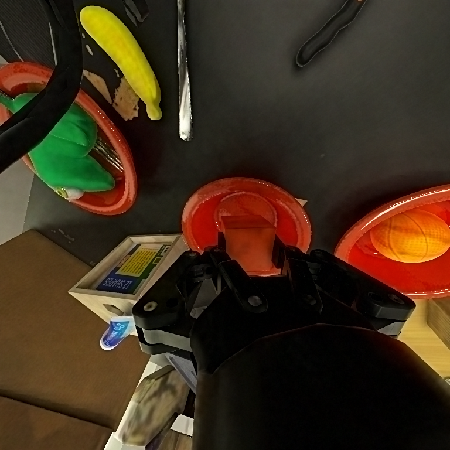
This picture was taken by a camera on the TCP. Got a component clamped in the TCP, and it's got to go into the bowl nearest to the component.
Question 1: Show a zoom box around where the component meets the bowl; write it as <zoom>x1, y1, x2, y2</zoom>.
<zoom>120, 40, 380, 300</zoom>
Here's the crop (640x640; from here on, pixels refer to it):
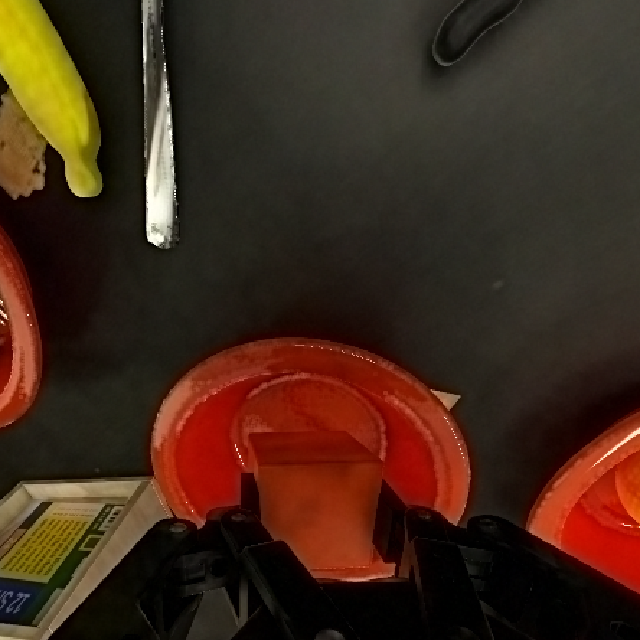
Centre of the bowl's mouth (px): (294,492)
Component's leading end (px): (296,476)
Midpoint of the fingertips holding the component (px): (307,490)
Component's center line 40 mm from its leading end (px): (310,519)
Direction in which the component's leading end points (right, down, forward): [-0.05, -0.37, 0.93]
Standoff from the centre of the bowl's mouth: 19 mm
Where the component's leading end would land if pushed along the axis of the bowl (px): (301,453)
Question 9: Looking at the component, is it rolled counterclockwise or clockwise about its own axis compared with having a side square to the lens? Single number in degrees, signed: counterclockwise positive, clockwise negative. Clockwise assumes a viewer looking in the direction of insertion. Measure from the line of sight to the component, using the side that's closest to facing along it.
-18
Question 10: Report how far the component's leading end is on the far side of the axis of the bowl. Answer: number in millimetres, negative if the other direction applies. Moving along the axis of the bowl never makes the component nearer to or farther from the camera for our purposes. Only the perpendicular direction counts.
-28
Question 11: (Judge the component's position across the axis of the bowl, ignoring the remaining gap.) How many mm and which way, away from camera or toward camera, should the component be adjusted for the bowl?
28 mm away from the camera.
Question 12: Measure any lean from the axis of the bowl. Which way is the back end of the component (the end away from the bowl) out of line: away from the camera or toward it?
Toward it
